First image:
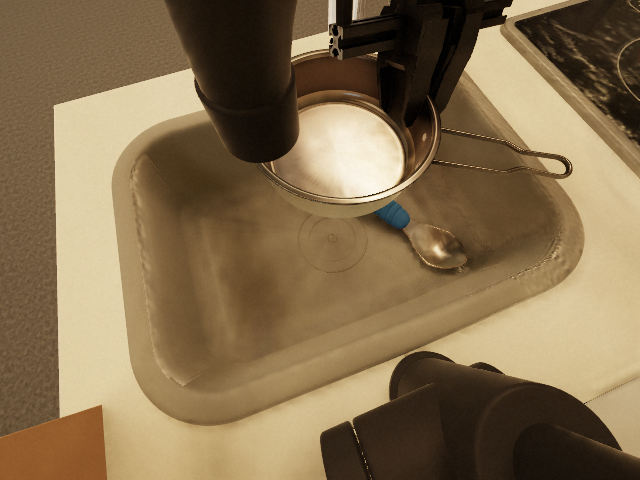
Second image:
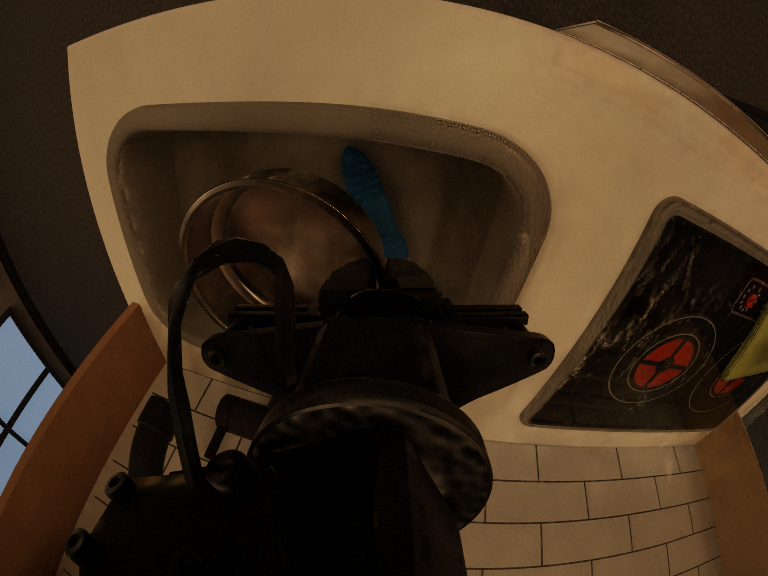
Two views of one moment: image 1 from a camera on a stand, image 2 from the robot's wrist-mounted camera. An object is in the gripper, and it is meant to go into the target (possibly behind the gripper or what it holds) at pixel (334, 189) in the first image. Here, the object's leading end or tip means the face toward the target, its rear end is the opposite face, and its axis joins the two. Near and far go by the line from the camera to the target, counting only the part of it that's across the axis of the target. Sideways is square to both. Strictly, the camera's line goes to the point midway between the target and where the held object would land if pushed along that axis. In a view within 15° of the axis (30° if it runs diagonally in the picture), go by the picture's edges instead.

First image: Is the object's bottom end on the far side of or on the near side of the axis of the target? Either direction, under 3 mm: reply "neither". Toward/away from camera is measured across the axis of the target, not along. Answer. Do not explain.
Far side

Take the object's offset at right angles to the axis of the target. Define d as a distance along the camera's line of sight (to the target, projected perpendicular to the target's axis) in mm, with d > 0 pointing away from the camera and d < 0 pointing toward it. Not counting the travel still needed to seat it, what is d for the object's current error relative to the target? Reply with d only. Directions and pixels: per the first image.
24

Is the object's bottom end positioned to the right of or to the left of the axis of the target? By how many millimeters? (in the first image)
0 mm
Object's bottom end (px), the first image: [337, 154]
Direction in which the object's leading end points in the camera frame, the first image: [-0.01, 0.34, 0.94]
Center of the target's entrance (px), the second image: [279, 280]
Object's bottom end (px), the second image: [295, 252]
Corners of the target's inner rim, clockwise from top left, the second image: [105, 130], [547, 175], [447, 403], [165, 333]
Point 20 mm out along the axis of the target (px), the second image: [264, 304]
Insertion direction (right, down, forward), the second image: [0.15, -0.61, 0.78]
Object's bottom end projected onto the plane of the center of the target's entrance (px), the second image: [296, 250]
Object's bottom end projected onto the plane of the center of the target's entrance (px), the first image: [337, 155]
